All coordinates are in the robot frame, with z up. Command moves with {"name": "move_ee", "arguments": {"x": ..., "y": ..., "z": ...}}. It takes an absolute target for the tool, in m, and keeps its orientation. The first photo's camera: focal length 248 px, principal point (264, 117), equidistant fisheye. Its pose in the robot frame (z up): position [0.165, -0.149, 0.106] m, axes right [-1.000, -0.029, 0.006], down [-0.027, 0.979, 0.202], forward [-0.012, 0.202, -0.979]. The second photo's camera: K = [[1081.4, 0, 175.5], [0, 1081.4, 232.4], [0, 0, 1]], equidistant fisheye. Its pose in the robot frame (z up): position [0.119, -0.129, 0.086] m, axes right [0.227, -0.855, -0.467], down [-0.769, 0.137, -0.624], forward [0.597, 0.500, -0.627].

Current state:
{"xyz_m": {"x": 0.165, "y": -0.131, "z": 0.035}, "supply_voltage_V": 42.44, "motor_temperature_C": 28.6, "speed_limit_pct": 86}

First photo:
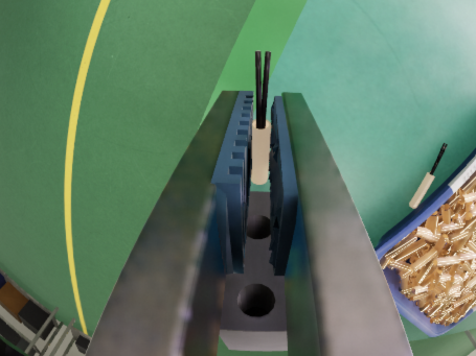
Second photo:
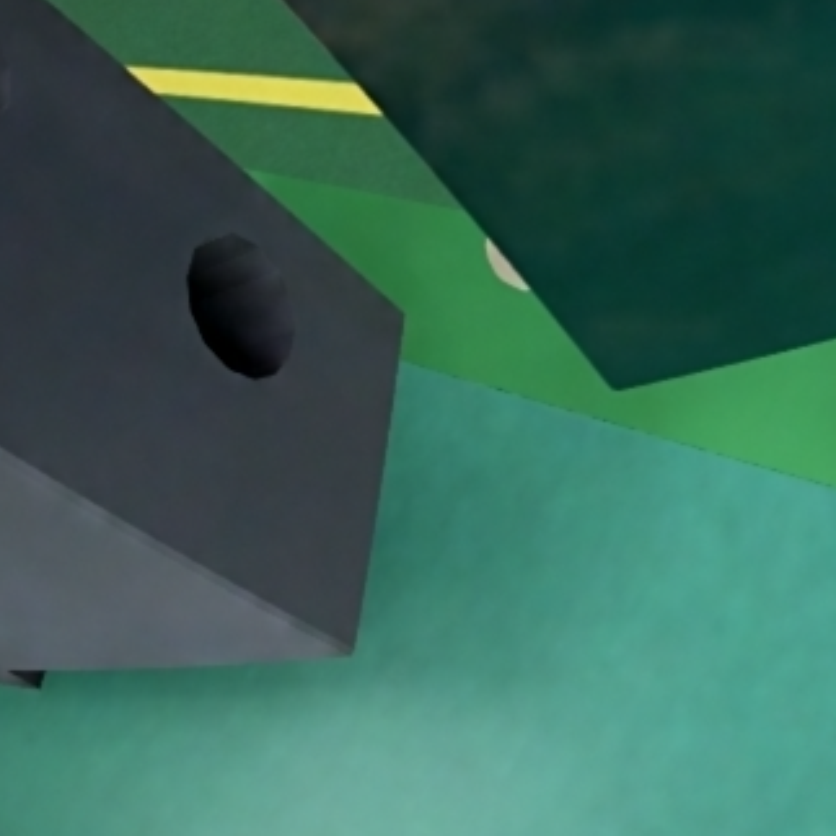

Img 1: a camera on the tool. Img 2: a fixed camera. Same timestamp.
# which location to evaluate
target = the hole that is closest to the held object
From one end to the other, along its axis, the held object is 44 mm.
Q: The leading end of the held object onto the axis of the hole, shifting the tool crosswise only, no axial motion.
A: {"name": "move_ee", "arguments": {"x": 0.165, "y": -0.130, "z": 0.039}}

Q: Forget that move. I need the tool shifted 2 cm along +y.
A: {"name": "move_ee", "arguments": {"x": 0.165, "y": -0.111, "z": 0.035}}
